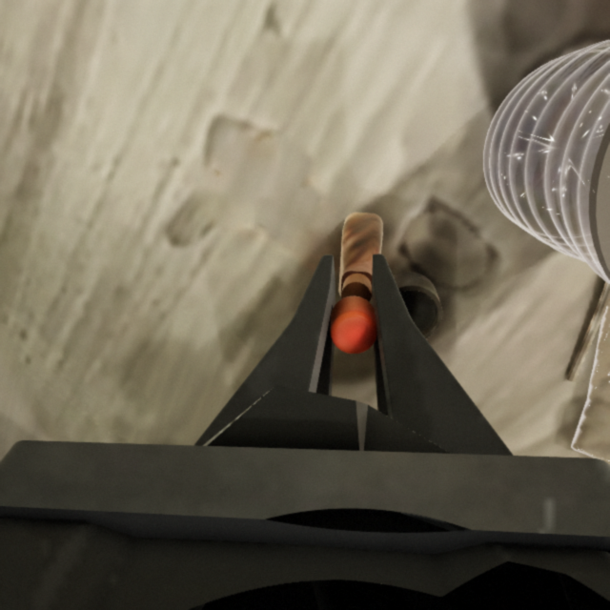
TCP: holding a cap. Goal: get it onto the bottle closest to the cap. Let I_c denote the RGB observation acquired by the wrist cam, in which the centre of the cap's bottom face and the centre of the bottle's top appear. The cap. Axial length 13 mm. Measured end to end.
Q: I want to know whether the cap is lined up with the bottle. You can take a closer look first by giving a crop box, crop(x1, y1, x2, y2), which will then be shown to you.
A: crop(300, 260, 400, 360)
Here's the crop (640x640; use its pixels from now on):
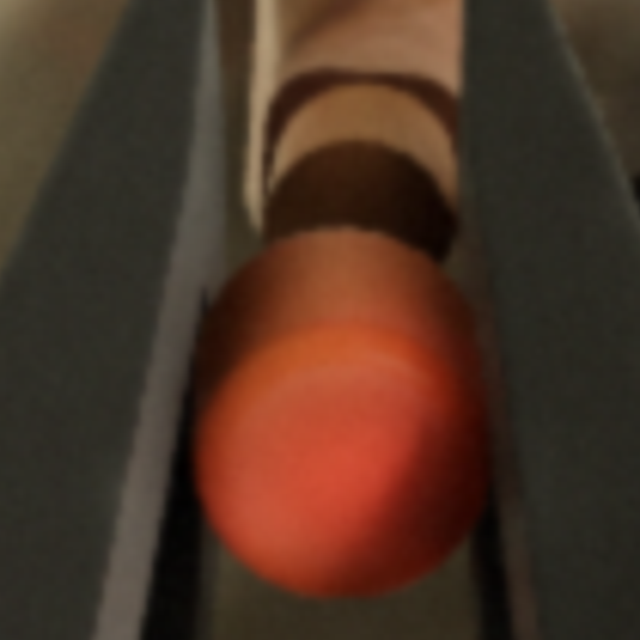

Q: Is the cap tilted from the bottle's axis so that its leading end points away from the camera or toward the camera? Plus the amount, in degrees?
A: Away, 2°
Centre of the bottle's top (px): (356, 229)
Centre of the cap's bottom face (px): (339, 357)
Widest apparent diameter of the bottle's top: 190 px
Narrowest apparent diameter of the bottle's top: 177 px
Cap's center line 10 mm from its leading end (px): (341, 442)
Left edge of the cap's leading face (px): (196, 341)
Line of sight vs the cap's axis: 20°
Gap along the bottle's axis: 17 mm
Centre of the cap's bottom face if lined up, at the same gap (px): (340, 357)
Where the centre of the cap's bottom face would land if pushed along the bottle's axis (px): (355, 229)
